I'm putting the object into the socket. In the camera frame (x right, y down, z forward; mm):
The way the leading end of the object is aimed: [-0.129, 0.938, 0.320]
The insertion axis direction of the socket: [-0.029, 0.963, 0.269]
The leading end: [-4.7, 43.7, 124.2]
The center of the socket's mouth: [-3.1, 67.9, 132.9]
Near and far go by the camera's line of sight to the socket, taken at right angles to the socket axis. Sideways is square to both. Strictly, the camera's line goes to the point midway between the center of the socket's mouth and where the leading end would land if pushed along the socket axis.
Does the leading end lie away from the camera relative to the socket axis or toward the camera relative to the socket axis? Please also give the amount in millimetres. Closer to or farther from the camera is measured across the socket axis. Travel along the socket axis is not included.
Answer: Toward, 1.9 mm
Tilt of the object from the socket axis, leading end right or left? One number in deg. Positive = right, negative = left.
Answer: -6
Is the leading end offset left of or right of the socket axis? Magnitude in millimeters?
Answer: Left, 2.4 mm
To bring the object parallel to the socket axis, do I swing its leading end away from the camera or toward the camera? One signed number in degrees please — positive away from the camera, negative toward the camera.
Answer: -3
